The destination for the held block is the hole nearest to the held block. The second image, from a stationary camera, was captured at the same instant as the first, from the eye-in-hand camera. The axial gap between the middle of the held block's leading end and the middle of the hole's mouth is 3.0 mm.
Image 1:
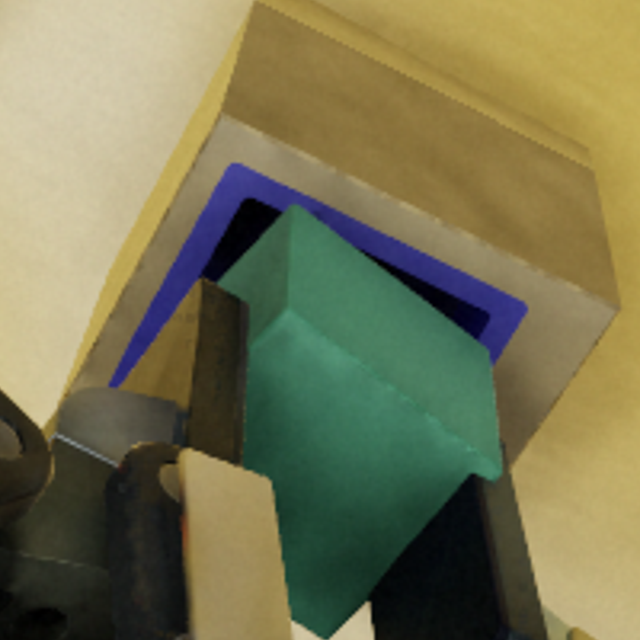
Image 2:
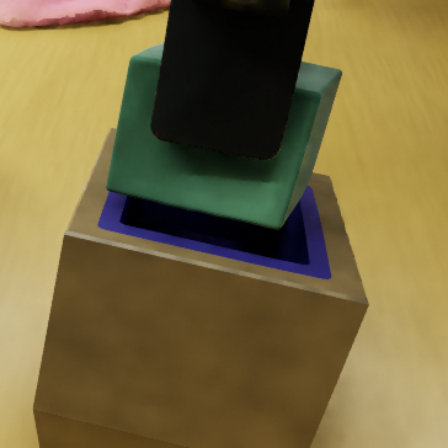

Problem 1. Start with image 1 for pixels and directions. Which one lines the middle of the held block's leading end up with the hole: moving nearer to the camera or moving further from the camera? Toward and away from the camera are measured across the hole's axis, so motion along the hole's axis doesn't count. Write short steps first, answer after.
Image 1: leading end at (314,359), hole at (312,357)
Image 2: leading end at (212,190), hole at (216,204)
Let g be the gap along the axis, d the offset away from image 1's camera, and s the offset to the right in image 1
s ≈ 0.2 mm
In image 1 it looks 0.2 mm out along the axis: 0.56 g + 0.83 d = 0.2
In image 2 it looks 2.5 mm out along the axis: 0.92 g + 0.17 d + 0.35 s = 2.5
Solving: g = 3.0 mm, d = -1.8 mm
Answer: further
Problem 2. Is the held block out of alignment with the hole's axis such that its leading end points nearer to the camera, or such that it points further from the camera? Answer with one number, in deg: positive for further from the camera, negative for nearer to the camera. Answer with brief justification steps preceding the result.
If it were straight, the held block would be seen about 34° from end-on
It's seen about 34° from end-on
Its back end leans 34 - 34 = 0°
Answer: 0
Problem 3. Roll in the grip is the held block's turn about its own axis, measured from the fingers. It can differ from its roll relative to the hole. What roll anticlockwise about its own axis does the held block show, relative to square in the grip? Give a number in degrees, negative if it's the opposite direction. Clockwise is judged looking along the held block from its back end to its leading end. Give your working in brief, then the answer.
Across its leading end, its midline runs from (210,284) to (412,431)
Square in the fingers, that would run from (199,296) to (423,419)
So it's rolled about 8° clockwise
Answer: -8
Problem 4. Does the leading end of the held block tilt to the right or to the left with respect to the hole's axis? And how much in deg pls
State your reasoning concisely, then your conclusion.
Leading end at (314,359)
20 mm back along its center line: (314,454)
If it were straight, that would be at (301,455)
The difference has a component of 13.0 px to the right
At about 8.32 px/mm, that's 13.0 / 8.32 = 1.6 mm
Its back end leans asin(1.6 / 20) = 5° that way, so its leading end points to the left
Answer: left, 5 degrees
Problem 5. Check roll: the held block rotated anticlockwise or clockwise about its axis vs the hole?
clockwise
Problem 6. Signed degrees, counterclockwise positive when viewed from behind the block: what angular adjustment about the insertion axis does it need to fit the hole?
+14
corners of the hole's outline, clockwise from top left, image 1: (245,194), (499,316), (373,507), (131,397)
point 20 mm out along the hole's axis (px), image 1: (300,451)
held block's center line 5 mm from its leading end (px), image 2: (217,166)
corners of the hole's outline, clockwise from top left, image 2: (139,153), (297,188), (312,267), (118,223)
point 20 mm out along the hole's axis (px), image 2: (243,109)
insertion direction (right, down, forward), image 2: [-0.17, 0.86, 0.49]
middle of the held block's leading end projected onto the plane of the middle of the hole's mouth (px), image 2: (208,203)
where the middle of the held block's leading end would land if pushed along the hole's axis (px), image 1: (315,346)
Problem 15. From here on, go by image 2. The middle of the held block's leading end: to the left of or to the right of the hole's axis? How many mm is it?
left, 1.7 mm
